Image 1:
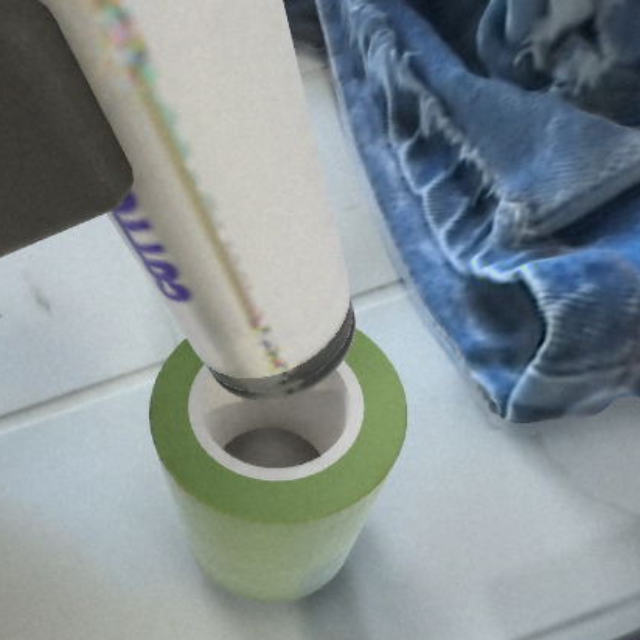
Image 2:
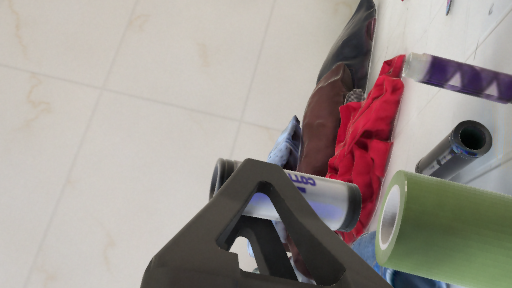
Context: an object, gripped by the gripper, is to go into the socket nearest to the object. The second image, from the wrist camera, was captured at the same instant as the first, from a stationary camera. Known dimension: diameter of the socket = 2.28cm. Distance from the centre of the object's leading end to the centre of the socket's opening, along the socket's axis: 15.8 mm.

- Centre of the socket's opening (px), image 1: (274, 402)
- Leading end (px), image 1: (278, 337)
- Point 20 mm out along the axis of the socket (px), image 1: (279, 318)
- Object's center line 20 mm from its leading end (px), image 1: (228, 222)
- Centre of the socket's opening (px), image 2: (389, 216)
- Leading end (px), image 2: (350, 207)
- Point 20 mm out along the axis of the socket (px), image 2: (340, 204)
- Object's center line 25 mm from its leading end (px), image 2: (292, 197)
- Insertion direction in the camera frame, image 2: [0.97, 0.23, -0.08]
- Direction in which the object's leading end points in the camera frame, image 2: [0.96, 0.20, 0.21]
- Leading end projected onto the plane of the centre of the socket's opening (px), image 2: (389, 217)
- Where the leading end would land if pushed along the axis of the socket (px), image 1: (274, 400)
